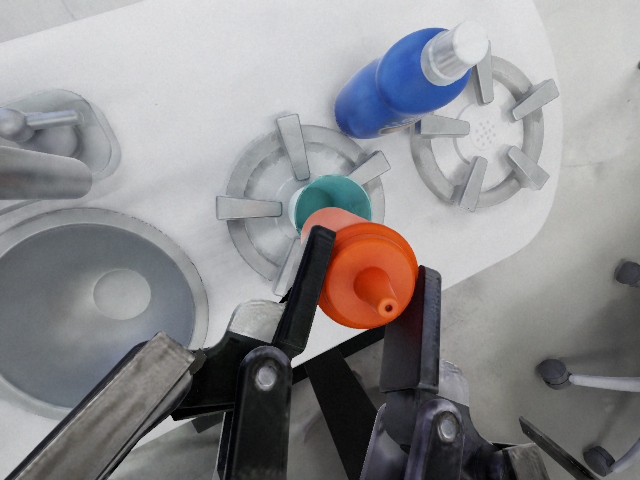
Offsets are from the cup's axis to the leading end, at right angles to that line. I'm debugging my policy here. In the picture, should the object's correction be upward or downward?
Upward
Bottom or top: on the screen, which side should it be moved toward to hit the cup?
top
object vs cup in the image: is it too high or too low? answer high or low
low
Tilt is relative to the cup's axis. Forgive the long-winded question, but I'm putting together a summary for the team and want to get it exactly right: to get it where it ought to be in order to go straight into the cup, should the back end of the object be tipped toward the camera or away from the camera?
Away
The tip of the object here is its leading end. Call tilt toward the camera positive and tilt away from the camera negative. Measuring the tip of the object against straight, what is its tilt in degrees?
-7.1°
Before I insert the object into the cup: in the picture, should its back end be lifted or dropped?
Lifted
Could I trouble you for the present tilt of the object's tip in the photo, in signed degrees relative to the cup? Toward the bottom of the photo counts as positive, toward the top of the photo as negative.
-3.7°
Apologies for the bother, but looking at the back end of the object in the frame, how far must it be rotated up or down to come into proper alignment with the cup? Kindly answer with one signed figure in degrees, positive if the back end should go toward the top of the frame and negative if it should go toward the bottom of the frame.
+3.7°
